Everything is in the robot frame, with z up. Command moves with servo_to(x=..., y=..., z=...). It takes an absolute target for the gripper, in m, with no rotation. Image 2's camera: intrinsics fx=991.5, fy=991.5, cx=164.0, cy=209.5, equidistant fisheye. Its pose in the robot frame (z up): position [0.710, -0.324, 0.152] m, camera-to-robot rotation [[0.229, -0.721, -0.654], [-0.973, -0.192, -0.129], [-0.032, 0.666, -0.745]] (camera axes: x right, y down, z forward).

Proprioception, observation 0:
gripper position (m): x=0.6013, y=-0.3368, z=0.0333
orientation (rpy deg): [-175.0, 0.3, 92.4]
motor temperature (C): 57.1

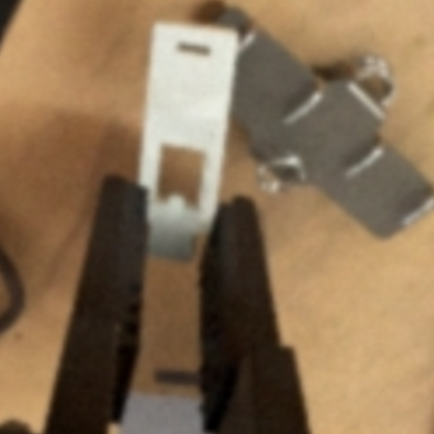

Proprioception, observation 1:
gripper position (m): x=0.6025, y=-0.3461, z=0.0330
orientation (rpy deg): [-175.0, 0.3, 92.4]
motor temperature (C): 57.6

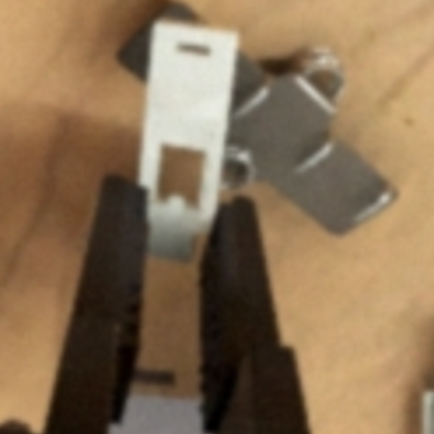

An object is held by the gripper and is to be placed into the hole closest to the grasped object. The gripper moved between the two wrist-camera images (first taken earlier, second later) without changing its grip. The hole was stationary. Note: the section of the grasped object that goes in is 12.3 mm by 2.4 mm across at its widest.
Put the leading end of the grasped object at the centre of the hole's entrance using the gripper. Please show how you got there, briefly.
Now at x=0.6025, y=-0.3461, z=0.0330
Move by x=-0.0200, y=0.0007, z=0.0093
x: 0.6025 - 0.0200 = 0.5825
y: -0.3461 + 0.0007 = -0.3454
z: 0.0330 + 0.0093 = 0.0423
So: servo_to(x=0.5825, y=-0.3454, z=0.0423)
